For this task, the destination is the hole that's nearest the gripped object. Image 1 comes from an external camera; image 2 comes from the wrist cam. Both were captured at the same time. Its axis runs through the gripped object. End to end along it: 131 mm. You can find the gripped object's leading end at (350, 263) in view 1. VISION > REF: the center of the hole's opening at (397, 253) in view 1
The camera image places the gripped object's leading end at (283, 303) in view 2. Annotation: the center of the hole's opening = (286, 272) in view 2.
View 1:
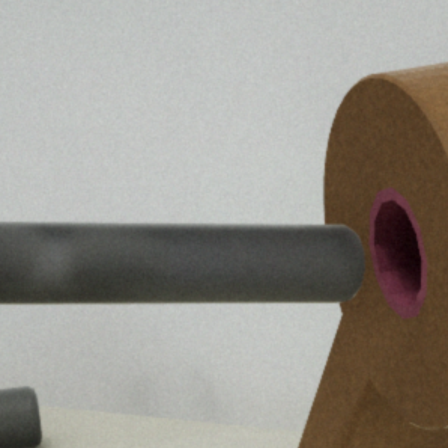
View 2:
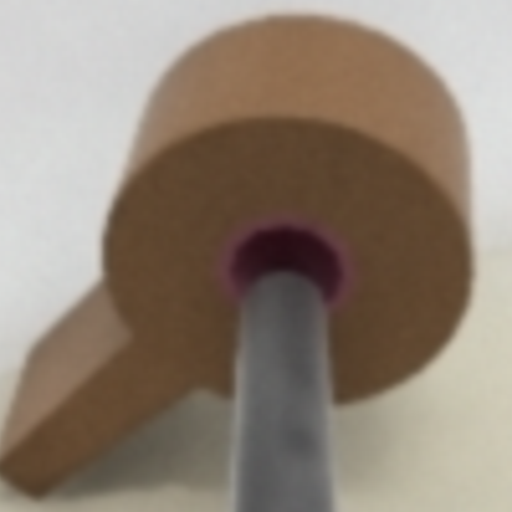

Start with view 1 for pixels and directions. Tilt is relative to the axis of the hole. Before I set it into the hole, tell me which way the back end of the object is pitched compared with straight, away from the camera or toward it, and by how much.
Toward the camera by 6.7°
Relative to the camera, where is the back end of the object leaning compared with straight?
Toward the camera
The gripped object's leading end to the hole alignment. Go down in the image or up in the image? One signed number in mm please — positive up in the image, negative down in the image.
0.2
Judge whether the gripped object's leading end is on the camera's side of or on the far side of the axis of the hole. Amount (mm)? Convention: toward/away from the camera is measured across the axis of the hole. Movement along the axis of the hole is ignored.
0.1 mm to the camera's side
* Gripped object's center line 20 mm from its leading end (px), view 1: (225, 263)
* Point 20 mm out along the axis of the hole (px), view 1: (269, 277)
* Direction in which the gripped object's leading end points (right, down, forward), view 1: [0.88, -0.01, 0.47]
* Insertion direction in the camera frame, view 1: [0.91, -0.18, 0.37]
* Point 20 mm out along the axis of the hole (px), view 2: (274, 356)
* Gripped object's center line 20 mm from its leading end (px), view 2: (283, 368)
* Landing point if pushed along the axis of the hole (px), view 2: (287, 273)
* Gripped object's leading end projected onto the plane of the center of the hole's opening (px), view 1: (398, 255)
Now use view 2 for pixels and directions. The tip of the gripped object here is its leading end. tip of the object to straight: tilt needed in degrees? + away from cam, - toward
-10.9°
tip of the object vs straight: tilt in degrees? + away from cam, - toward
+10.9°
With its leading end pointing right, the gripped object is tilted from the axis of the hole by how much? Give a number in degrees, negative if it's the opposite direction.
-3.3
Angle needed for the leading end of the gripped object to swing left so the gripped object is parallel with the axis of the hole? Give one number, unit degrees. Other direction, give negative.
-3.3
